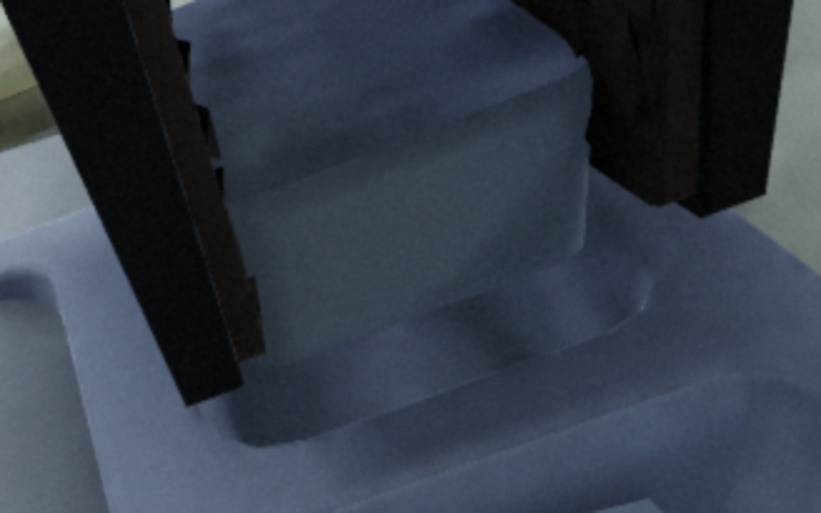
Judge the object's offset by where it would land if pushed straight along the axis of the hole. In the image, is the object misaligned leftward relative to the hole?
Yes

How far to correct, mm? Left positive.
-1.0 mm

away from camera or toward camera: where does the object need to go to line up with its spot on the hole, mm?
toward camera, 1.3 mm

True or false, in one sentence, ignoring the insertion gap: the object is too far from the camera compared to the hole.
True, it is too far from the camera.

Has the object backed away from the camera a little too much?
Yes

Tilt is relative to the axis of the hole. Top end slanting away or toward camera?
toward

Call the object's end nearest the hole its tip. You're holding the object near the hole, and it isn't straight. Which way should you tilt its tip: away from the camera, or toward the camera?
toward

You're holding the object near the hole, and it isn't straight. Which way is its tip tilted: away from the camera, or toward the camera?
away
